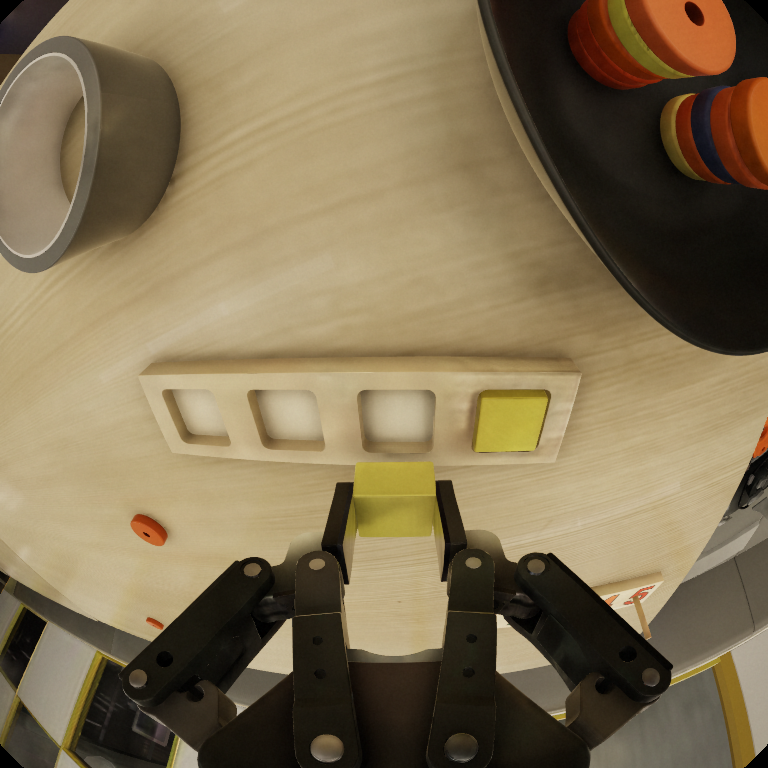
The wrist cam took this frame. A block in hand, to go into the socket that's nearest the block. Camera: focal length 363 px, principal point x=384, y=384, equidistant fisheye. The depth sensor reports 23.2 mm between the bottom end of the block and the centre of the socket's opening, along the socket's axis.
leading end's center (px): x=394, y=484
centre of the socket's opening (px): x=396, y=423
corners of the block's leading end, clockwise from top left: x=355, y=460, x=433, y=460, x=428, y=504, x=361, y=505
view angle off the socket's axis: 39°
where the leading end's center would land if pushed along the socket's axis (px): x=397, y=447
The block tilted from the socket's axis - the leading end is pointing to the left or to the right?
left
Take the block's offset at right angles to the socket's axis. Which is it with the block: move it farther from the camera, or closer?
Move it closer to the camera, 14 mm.
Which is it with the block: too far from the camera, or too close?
Too far from the camera, 14 mm.
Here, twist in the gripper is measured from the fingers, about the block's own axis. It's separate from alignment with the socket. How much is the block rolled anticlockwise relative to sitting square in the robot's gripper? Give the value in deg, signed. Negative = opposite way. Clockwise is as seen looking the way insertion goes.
-1
